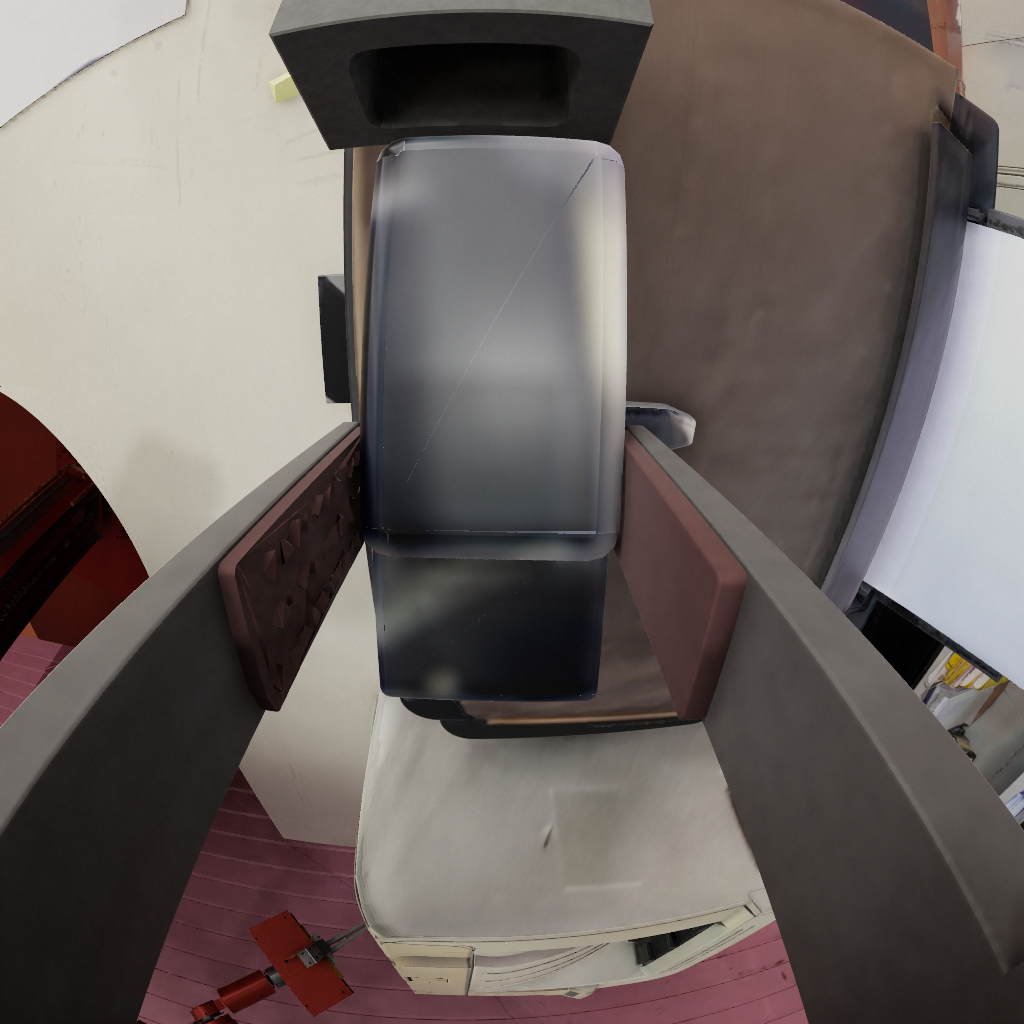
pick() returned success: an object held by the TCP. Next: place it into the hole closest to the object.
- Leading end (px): [501, 160]
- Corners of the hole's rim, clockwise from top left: [342, 53], [584, 47], [566, 128], [370, 130]
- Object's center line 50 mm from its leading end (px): [493, 407]
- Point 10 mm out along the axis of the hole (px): [461, 120]
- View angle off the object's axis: 60 deg
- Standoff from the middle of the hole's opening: 20 mm
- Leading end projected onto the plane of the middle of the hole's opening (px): [503, 90]
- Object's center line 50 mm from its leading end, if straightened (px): [495, 405]
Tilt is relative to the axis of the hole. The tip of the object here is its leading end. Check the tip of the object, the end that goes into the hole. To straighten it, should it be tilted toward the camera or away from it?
Away from it
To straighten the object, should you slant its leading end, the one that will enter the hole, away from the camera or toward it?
away
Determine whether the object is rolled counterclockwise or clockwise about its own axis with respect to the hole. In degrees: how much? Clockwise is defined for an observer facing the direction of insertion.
Counterclockwise, 1 deg
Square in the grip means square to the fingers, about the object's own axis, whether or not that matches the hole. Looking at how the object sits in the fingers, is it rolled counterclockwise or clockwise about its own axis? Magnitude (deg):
0 deg
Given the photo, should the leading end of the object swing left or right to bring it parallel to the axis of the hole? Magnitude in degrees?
0 deg
